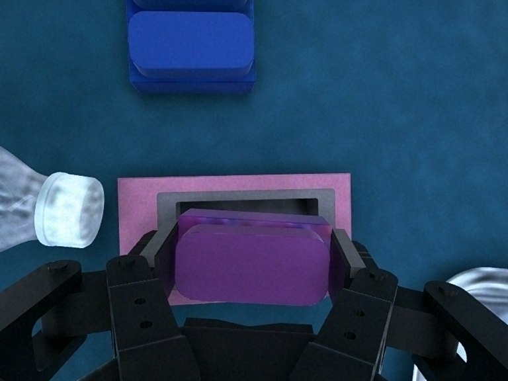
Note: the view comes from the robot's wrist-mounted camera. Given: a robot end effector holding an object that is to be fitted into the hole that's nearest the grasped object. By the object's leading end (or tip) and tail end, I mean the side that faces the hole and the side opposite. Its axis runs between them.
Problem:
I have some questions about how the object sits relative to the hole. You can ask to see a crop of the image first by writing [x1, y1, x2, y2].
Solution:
[110, 71, 420, 381]
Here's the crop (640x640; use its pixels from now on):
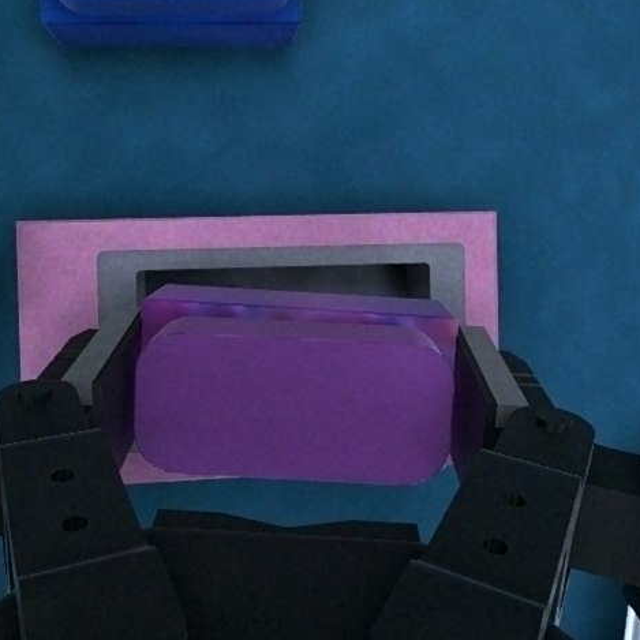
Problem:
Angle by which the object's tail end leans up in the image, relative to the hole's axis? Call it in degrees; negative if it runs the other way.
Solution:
-4
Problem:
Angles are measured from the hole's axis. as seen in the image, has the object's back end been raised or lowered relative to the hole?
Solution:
it's been lowered.
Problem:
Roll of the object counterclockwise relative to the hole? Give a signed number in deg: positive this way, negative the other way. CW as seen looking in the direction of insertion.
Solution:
-4
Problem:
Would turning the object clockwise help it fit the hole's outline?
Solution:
No.
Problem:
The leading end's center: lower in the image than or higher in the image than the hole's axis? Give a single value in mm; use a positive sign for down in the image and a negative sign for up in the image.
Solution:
2
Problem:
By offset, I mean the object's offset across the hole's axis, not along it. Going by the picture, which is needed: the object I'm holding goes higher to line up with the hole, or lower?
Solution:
higher
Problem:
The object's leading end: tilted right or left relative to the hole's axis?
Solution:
right
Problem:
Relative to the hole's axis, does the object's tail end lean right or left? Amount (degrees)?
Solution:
left, 7 degrees
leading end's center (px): [298, 359]
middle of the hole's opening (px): [287, 345]
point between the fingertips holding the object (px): [297, 363]
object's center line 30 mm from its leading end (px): [297, 399]
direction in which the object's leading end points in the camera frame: [0.01, -0.10, 1.00]
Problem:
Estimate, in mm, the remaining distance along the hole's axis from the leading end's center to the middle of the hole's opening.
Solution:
Unclear from nearly end-on: roughly 0 to 17 mm. A look from the side would settle it.
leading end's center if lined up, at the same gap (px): [289, 349]
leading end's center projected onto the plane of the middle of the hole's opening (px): [296, 355]
